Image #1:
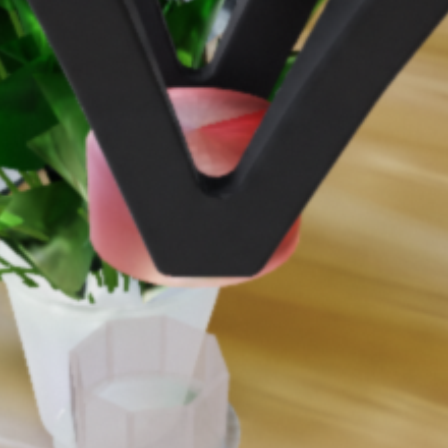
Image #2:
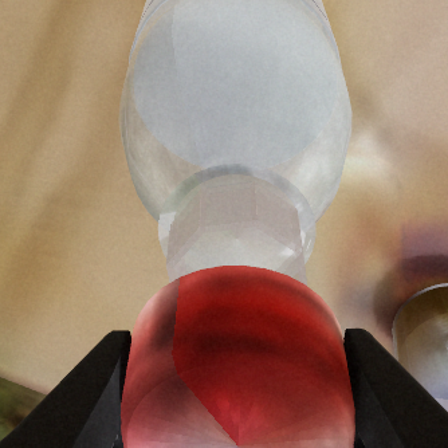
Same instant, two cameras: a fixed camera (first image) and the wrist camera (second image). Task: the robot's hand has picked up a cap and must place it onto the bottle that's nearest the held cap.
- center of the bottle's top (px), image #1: x=147, y=362
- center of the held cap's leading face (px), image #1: x=195, y=228
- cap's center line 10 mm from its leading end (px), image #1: x=196, y=171
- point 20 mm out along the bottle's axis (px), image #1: x=148, y=262
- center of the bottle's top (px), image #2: x=237, y=279
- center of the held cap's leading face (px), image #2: x=237, y=351
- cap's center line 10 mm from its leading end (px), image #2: x=238, y=403
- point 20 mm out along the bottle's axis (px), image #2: x=238, y=357
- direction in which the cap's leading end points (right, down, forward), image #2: [0.01, -0.46, 0.89]
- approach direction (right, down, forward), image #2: [0.00, -0.45, 0.89]
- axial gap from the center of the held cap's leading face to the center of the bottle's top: 26.0 mm
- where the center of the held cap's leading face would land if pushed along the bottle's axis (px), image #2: x=235, y=248
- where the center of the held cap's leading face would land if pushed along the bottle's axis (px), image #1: x=190, y=360
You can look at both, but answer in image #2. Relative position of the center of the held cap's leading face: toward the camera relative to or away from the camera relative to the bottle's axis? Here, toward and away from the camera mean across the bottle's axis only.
toward
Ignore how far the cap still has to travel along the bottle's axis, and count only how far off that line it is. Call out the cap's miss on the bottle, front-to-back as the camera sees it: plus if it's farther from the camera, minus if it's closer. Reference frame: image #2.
-7.1 mm
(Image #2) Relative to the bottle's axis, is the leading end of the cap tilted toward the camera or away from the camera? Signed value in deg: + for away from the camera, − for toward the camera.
0
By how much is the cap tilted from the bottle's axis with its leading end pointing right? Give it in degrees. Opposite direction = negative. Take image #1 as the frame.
0
